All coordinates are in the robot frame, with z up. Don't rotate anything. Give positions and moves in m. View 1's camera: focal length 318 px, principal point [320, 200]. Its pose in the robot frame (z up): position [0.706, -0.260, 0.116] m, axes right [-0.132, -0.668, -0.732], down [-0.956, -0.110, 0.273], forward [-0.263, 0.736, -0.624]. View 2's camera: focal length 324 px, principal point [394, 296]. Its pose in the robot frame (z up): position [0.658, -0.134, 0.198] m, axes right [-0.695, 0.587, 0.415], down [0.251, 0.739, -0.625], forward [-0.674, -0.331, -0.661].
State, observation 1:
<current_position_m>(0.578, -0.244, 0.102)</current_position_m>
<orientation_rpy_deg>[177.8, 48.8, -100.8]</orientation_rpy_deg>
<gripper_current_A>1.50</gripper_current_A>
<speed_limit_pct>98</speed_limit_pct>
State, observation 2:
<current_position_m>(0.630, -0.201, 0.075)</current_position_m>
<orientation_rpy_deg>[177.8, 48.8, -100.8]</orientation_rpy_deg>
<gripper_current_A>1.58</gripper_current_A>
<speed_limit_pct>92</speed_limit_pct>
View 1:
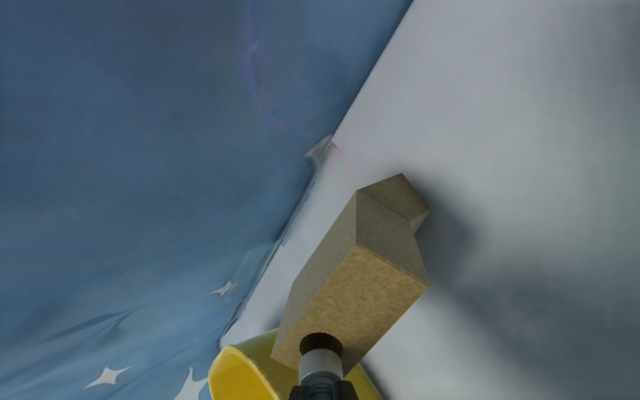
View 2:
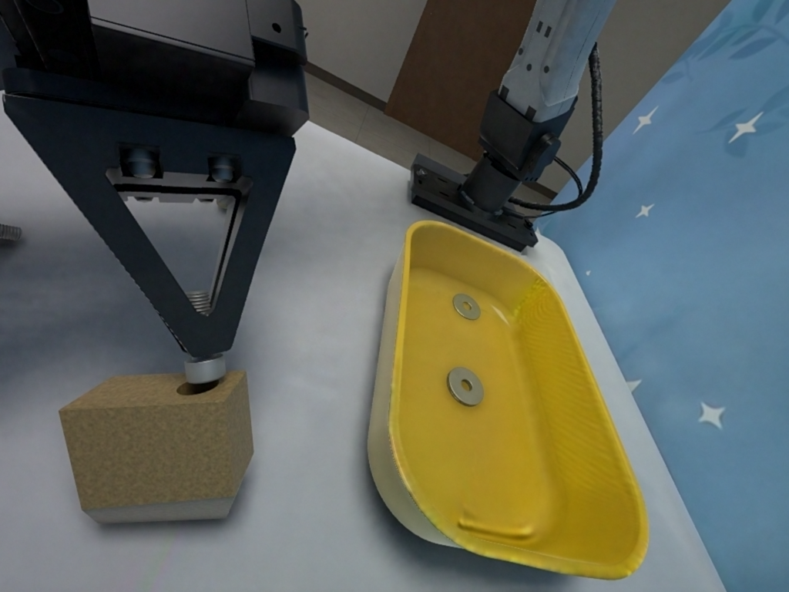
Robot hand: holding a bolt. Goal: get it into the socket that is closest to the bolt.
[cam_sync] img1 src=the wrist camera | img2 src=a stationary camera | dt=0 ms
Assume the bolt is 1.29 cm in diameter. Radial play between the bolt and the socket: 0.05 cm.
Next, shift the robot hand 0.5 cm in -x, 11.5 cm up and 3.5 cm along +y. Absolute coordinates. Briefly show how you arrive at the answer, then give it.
Now at (0.630, -0.201, 0.075)
Move by (-0.005, 0.035, 0.115)
x: 0.630 - 0.005 = 0.625
y: -0.201 + 0.035 = -0.166
z: 0.075 + 0.115 = 0.190
Answer: (0.625, -0.166, 0.190)
